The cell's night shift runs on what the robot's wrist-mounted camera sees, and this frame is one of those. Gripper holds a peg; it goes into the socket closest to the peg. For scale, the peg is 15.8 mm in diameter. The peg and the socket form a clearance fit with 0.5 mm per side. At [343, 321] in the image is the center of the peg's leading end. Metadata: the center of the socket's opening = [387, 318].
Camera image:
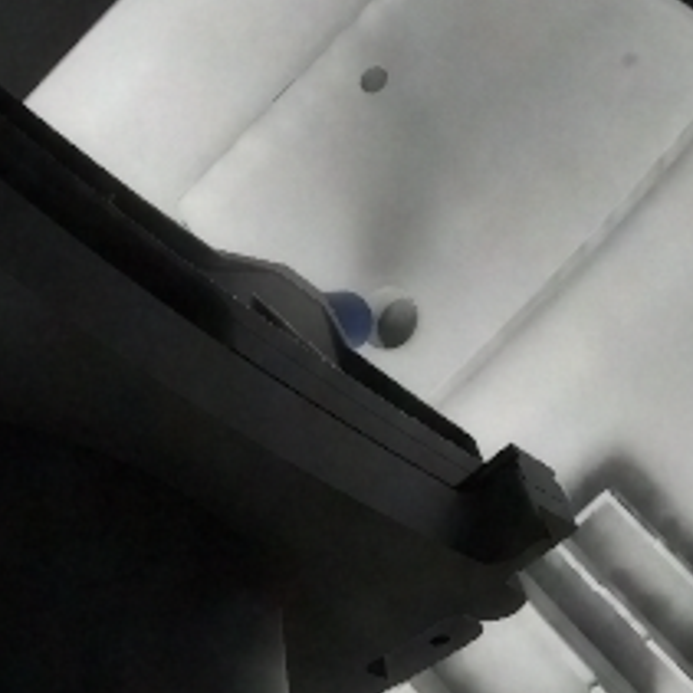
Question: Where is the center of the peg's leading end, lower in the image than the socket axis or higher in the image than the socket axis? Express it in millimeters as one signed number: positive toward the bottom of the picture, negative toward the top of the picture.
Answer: 5.1
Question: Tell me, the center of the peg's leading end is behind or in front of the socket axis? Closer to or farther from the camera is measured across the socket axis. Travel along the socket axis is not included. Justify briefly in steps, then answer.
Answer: Leading end at [343, 321], socket at [387, 318]
Gap along the axis ≈ 19.7 mm
Pushed straight in, it lands at [374, 333]
Its miss has a component of 6.2 px away from the viewer
Scale that way ≈ 3.35 px/mm
Offset = 6.2 / 3.35 = 1.9 mm
So: behind
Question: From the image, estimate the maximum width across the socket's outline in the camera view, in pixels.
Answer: 63 px
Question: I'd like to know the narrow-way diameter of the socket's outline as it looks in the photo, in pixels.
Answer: 57 px
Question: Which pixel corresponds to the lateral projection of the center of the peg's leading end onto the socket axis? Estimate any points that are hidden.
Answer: [358, 305]
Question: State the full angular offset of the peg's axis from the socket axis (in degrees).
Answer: 14 degrees
